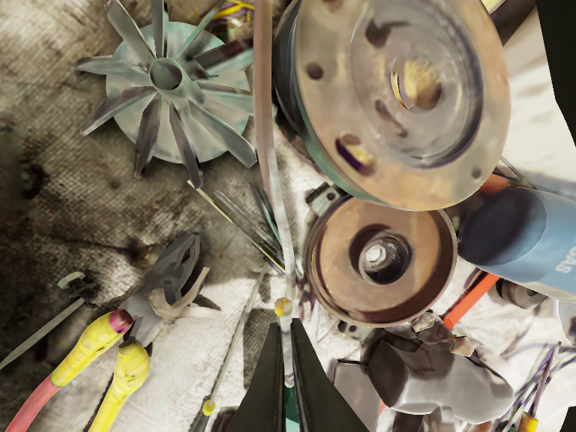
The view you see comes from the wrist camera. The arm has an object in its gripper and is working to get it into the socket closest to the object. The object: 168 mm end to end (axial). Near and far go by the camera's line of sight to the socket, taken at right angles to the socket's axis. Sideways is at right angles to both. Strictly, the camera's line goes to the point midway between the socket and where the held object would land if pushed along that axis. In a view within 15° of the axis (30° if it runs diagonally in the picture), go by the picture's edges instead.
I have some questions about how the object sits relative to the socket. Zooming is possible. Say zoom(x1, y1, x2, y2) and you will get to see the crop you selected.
zoom(230, 332, 330, 432)
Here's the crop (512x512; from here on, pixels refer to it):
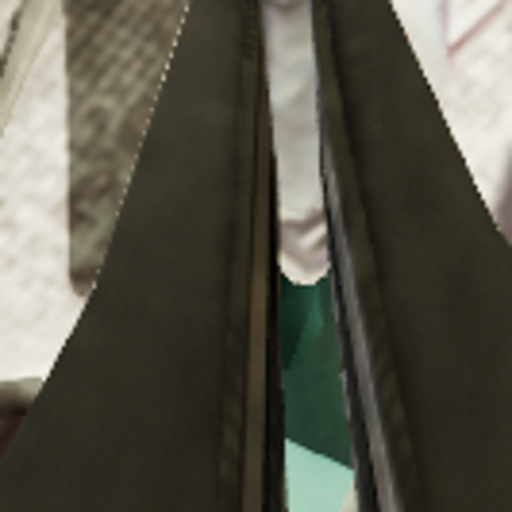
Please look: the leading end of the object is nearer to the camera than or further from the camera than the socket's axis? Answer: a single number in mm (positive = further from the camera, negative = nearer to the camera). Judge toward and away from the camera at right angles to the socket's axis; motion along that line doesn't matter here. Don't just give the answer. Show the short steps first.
Leading end at (306, 262), socket at (272, 304)
Gap along the axis ≈ 3.7 mm
Pushed straight in, it lands at (300, 280)
Its miss has a component of 36.5 px further from the camera
Scale that way ≈ 11.45 px/mm
Offset = 36.5 / 11.45 = 3.2 mm
Answer: 3.2
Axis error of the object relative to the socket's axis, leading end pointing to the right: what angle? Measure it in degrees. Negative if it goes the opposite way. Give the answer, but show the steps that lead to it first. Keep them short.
Leading end at (306, 262)
30 mm back along its center line: (289, 60)
If it were straight, that would be at (363, 98)
The difference has a component of 83.9 px to the left
At about 11.32 px/mm, that's 83.9 / 11.32 = 7.4 mm
Its tail end leans asin(7.4 / 30) = 14° that way, so its leading end points to the right
Answer: 14
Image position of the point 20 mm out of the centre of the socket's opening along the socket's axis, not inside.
(305, 203)
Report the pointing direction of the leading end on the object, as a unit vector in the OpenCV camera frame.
[0.06, 0.94, 0.34]
